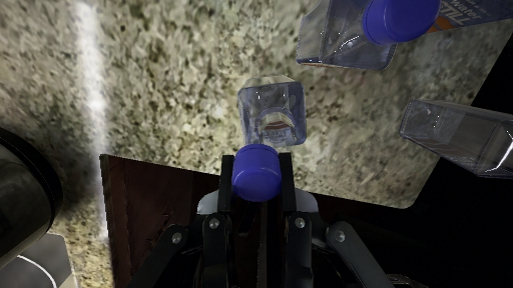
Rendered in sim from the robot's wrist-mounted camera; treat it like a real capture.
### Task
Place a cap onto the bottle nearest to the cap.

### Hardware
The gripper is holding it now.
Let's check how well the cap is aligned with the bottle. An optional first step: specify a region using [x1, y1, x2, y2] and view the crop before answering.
[220, 100, 350, 230]
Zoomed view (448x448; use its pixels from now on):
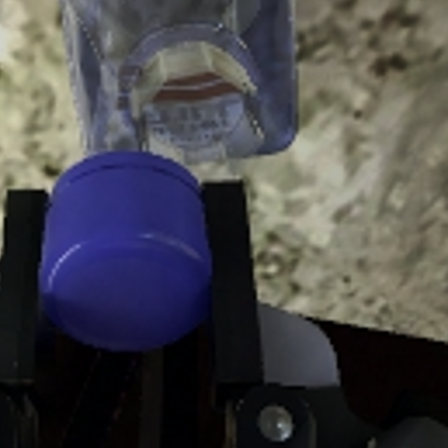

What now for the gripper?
Tilt the cap's back end 16° toward the viewer, pivoting on its leading end. Move the cap 1.53 cm to the right and 1.45 cm toward the viewer. Then guide it straight on.

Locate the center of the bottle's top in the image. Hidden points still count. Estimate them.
[198, 129]

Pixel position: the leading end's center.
[127, 214]

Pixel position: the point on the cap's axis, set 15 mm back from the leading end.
[127, 270]

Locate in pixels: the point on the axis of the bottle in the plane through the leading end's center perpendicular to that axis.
[201, 137]

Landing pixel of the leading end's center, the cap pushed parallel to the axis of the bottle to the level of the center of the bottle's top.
[127, 203]

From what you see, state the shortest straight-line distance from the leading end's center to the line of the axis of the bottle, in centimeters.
2.11
